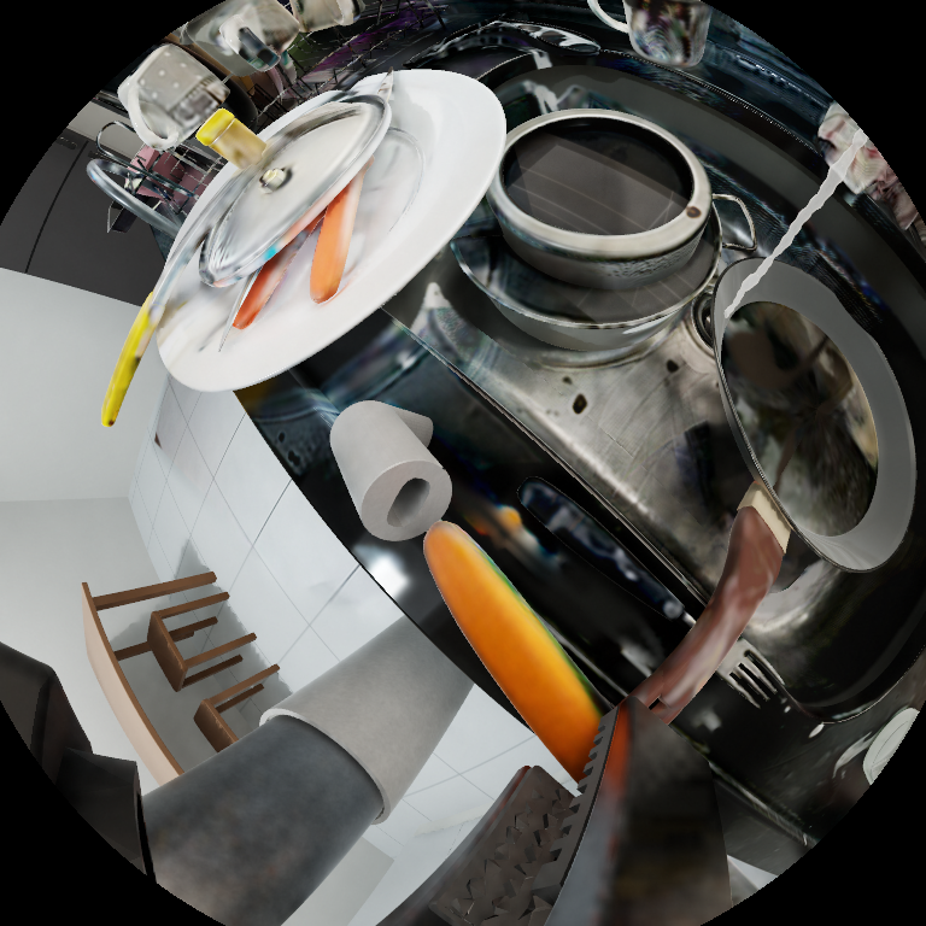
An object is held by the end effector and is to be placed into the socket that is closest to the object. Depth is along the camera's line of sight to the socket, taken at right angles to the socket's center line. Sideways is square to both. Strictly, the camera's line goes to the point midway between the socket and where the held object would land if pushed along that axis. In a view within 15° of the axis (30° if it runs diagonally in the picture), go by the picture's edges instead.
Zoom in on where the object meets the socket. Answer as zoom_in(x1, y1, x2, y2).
zoom_in(290, 480, 590, 780)
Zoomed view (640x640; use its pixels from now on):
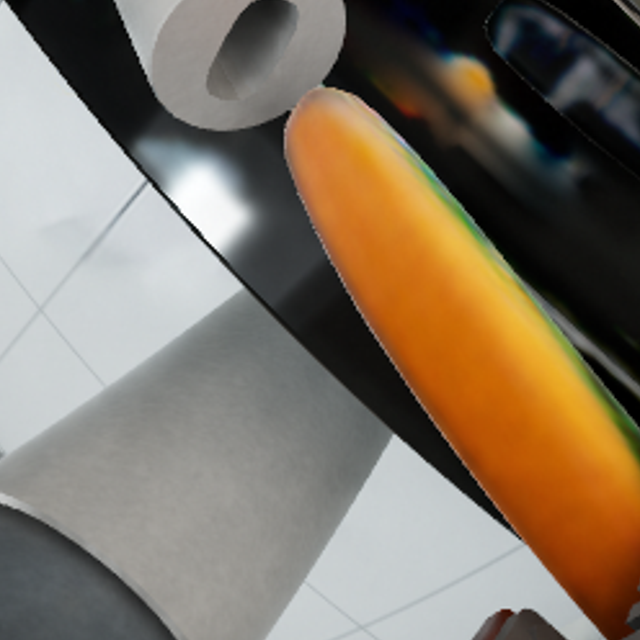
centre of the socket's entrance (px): [252, 50]
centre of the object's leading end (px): [308, 111]
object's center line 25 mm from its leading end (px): [400, 243]
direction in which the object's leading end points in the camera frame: [-0.47, -0.49, 0.74]
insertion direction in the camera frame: [-0.48, -0.49, 0.73]
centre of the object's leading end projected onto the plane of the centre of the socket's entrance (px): [278, 67]
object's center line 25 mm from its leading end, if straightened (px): [402, 244]
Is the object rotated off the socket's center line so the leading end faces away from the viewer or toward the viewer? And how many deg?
1° away
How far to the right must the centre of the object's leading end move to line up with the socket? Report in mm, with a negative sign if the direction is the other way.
-1.9
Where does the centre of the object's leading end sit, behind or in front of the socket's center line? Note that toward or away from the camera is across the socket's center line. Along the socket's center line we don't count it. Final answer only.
behind
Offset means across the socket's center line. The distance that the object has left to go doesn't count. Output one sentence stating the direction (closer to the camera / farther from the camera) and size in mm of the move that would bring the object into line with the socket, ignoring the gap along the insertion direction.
Move it 5.6 mm closer to the camera.
